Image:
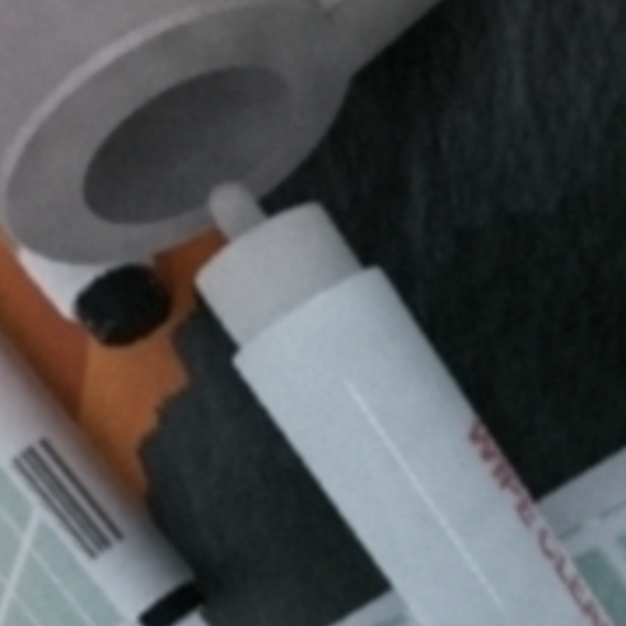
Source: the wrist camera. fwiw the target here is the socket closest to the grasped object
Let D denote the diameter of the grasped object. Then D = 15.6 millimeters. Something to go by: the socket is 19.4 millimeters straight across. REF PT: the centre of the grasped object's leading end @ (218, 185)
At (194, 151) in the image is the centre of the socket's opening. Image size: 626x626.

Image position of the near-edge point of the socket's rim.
(155, 95)
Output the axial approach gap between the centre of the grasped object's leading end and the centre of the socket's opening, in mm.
1.9
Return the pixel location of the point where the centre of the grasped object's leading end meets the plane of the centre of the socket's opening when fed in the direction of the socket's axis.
(205, 167)
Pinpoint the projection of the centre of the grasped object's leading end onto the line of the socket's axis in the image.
(208, 170)
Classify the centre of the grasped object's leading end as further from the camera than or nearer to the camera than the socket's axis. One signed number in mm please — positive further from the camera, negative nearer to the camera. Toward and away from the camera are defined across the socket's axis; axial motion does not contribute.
+3.4
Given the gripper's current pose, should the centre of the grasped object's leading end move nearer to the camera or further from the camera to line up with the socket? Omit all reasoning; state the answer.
nearer
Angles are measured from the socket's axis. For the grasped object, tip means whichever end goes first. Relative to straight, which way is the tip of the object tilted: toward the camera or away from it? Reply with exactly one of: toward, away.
toward
